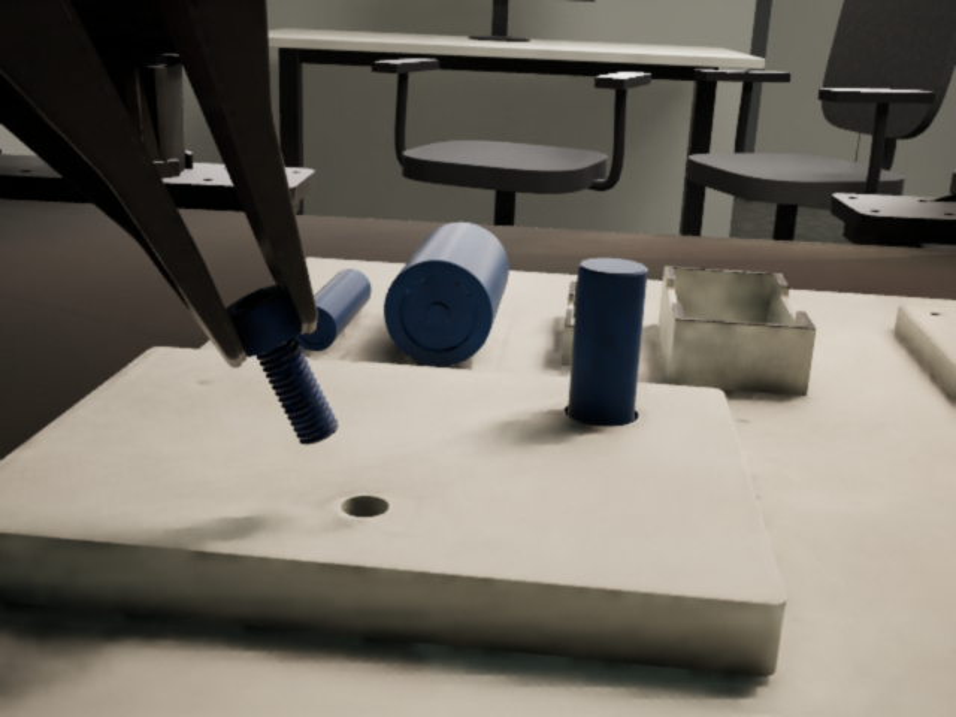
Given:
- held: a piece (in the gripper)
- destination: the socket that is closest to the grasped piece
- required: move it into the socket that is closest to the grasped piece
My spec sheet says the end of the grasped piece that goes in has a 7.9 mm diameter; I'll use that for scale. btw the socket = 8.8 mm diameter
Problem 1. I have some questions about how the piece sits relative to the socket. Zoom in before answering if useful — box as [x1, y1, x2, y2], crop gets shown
[200, 300, 490, 590]
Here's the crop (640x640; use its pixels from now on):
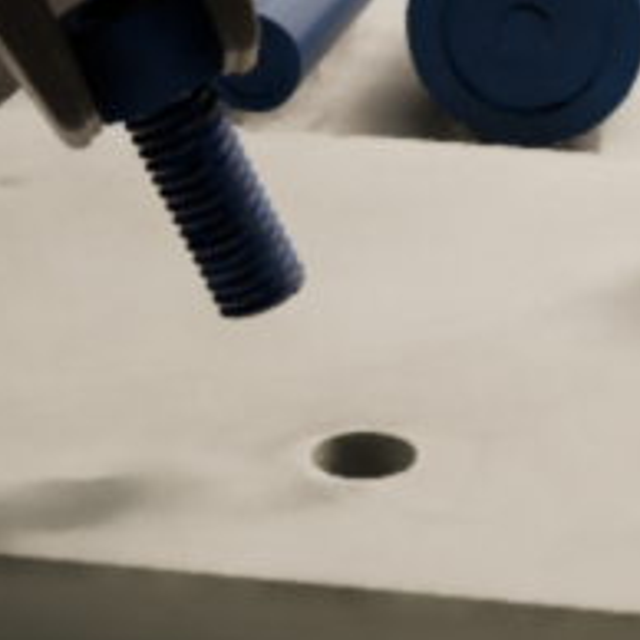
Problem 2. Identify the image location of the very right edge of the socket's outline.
[416, 453]
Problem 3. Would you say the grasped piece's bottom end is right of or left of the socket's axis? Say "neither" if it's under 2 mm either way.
left
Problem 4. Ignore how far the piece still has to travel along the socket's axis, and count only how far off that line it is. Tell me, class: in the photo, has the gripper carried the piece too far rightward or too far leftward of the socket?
It has carried it too far leftward.
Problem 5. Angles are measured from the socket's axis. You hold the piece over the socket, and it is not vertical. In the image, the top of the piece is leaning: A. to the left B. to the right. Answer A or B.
A
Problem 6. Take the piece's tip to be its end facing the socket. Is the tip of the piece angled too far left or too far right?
Too far right
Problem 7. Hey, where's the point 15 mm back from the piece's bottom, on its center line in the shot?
[186, 140]
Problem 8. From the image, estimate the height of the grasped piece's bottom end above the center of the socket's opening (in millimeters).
14.5
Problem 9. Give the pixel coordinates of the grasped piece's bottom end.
[264, 295]
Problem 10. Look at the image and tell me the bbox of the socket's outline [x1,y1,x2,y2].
[310, 431, 416, 477]
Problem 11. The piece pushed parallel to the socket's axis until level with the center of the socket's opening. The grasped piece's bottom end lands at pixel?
[265, 453]
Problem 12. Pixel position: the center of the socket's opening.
[363, 454]
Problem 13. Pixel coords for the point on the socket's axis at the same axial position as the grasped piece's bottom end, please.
[364, 296]
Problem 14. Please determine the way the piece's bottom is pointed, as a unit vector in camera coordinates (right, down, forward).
[0.37, 0.86, 0.36]
